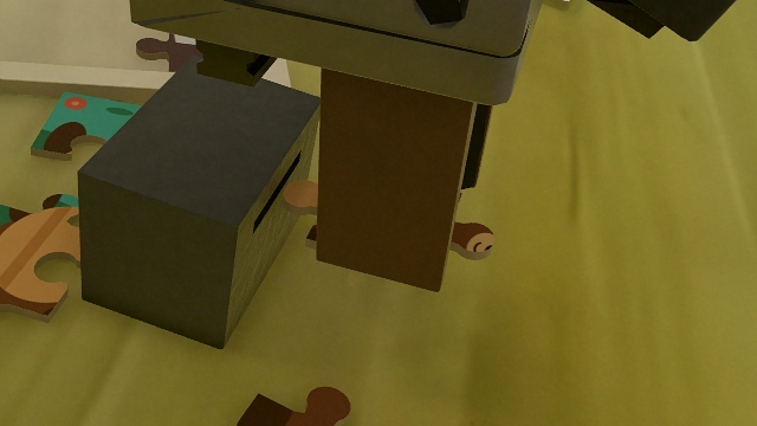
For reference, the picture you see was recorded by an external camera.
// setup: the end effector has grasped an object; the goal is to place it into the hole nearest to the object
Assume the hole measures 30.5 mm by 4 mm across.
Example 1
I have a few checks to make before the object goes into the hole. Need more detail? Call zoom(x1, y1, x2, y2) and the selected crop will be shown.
zoom(150, 26, 550, 426)
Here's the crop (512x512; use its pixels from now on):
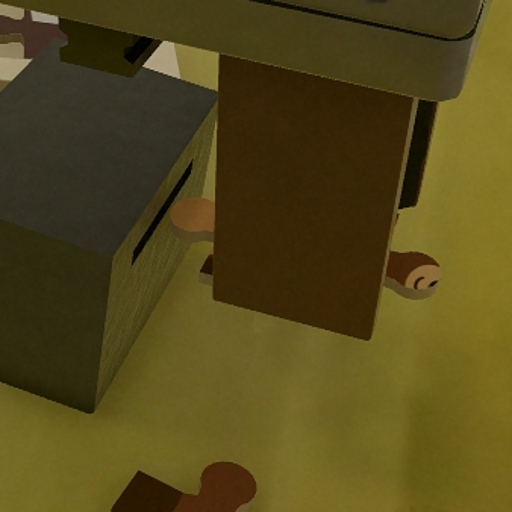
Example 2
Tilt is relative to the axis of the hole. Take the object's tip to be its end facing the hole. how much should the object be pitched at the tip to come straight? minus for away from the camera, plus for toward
+4°
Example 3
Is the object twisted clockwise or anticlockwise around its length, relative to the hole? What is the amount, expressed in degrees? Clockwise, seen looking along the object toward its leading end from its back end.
Anticlockwise, 1°
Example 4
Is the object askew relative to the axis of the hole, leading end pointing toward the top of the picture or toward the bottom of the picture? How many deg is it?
Down, 4°
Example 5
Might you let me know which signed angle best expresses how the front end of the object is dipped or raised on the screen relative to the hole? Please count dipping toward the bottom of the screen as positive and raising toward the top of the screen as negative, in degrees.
+4°
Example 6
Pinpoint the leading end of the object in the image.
(171,213)
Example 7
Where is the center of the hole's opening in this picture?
(163,209)
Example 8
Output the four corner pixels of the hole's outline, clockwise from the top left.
(193,157), (190,173), (130,268), (133,251)
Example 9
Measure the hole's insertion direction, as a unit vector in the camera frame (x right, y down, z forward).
[-0.94, -0.32, 0.09]
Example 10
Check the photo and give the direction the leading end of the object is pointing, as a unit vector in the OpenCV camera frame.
[-0.96, -0.24, 0.16]
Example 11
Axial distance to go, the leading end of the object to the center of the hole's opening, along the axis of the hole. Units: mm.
1.5 mm
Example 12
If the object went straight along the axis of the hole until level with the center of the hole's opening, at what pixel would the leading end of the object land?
(164,210)
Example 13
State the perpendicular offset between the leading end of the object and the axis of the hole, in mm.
0.4 mm
